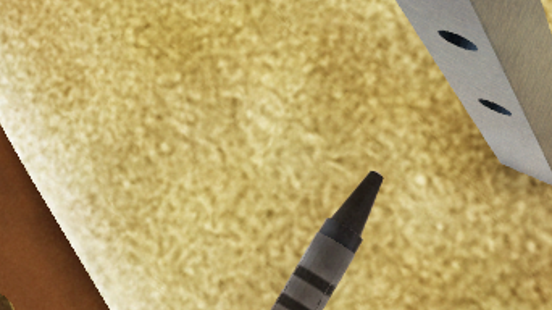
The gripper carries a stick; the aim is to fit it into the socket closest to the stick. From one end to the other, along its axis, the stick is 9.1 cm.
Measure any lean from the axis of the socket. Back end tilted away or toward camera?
toward
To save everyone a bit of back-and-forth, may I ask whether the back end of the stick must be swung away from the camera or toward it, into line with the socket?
Away
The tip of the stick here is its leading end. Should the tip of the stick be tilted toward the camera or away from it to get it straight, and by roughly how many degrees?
Toward the camera, 4°
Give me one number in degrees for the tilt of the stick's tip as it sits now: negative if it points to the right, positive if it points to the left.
-4°
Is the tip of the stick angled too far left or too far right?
Too far right
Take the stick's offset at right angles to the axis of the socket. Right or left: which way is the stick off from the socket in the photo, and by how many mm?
Left, 2 mm
